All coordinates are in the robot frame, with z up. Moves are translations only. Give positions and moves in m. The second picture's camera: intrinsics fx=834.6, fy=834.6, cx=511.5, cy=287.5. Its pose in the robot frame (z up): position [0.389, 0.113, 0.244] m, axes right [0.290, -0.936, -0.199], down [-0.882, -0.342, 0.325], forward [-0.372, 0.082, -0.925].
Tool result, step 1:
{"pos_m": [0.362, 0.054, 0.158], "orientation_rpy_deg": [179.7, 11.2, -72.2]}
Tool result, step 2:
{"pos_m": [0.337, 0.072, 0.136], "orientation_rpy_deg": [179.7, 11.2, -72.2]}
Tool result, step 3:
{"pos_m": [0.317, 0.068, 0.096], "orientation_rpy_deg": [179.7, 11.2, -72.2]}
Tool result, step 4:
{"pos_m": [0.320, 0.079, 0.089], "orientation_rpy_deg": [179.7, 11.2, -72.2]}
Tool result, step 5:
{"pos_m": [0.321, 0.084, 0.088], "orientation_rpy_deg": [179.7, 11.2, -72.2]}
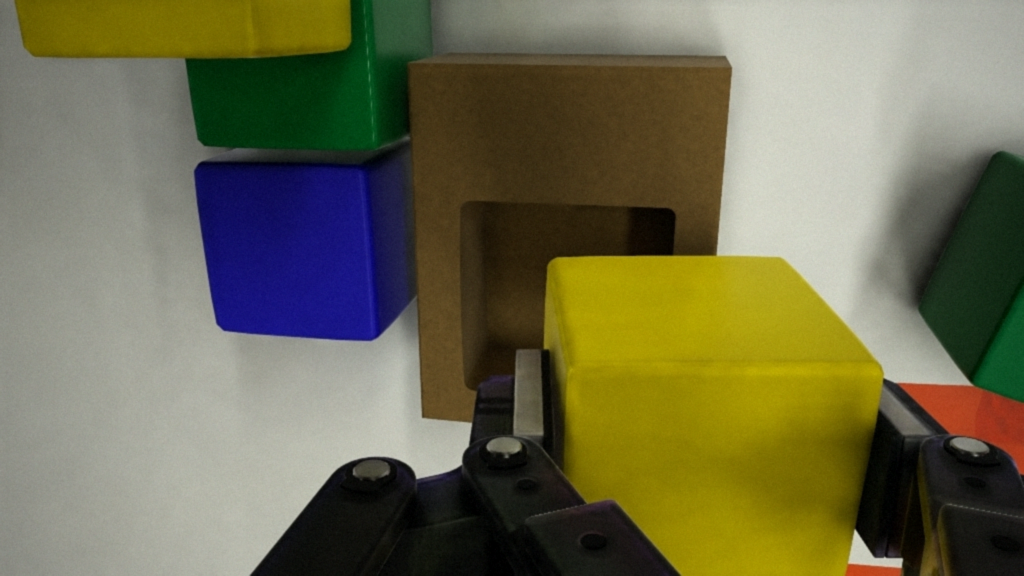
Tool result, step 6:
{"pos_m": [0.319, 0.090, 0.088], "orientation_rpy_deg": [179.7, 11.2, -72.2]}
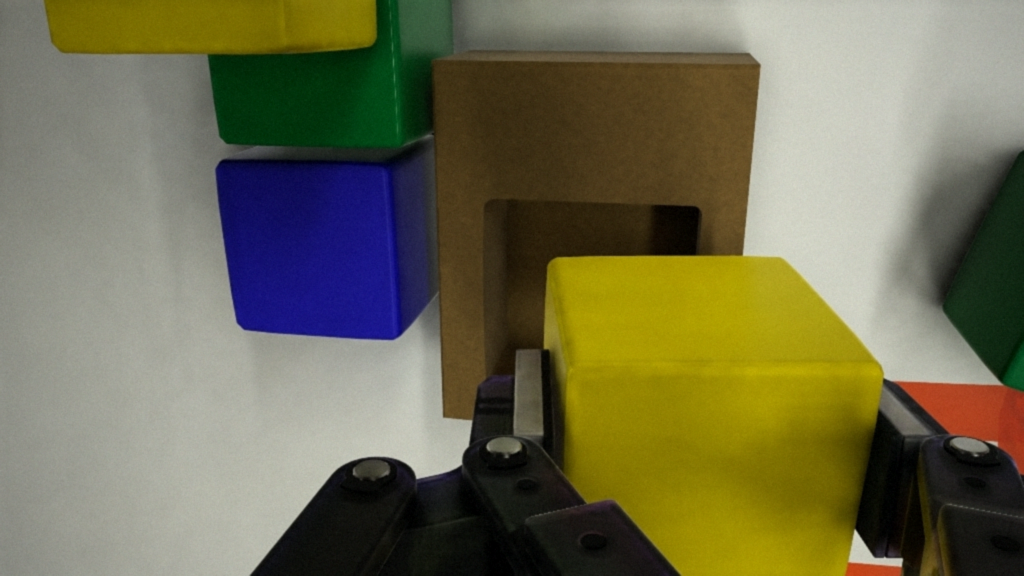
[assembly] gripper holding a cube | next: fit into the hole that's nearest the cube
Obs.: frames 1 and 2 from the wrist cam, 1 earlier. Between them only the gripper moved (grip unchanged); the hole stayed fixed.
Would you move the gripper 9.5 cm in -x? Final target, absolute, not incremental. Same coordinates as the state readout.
[0.224, 0.090, 0.088]
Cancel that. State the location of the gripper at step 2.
[0.337, 0.072, 0.136]
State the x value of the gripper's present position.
0.319 m
